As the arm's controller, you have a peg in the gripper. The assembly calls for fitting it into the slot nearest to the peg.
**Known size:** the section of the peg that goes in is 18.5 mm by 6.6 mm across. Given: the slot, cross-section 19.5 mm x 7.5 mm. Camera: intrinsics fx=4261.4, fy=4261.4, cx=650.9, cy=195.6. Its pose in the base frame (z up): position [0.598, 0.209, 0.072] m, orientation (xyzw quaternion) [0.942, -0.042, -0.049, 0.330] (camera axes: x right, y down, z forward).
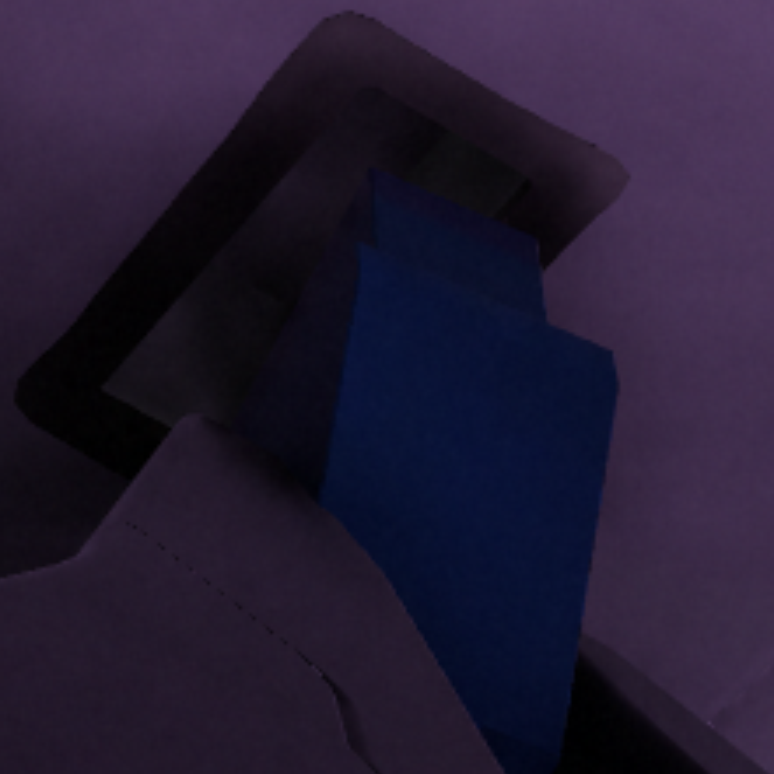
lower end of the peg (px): (339, 411)
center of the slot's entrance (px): (306, 294)
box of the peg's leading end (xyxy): [146, 165, 538, 644]
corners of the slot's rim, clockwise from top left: (366, 78), (541, 182), (251, 493), (84, 400)
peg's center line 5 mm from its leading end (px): (343, 481)
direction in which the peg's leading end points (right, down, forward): [-0.09, -0.44, 0.89]
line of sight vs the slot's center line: 41°
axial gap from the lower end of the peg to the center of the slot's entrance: 6 mm
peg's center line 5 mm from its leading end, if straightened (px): (322, 506)
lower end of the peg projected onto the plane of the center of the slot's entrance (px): (358, 311)
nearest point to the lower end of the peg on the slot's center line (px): (287, 394)

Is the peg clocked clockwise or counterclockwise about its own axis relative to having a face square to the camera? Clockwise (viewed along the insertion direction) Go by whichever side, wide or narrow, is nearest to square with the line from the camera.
clockwise

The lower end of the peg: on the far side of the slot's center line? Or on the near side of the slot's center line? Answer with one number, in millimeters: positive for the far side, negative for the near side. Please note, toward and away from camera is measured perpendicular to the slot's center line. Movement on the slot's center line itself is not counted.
0

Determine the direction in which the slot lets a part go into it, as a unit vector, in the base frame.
[0.00, 0.00, -1.00]

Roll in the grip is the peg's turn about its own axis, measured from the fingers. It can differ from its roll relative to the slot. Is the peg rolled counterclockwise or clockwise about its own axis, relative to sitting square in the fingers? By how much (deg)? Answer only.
counterclockwise, 8°

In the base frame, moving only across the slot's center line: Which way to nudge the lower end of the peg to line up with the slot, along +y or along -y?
+y

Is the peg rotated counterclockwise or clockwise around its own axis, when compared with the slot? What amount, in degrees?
counterclockwise, 8°

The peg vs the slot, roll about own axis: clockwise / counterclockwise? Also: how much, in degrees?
counterclockwise, 8°

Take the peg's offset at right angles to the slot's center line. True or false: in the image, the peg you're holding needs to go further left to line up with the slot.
True

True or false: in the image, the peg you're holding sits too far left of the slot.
False

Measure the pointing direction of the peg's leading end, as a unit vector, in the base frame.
[-0.17, -0.20, -0.96]

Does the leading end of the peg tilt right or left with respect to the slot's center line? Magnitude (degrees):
left, 6°

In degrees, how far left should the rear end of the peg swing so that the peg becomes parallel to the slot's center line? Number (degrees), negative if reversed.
+6

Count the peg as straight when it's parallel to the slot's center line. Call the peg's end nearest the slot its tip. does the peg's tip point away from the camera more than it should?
yes
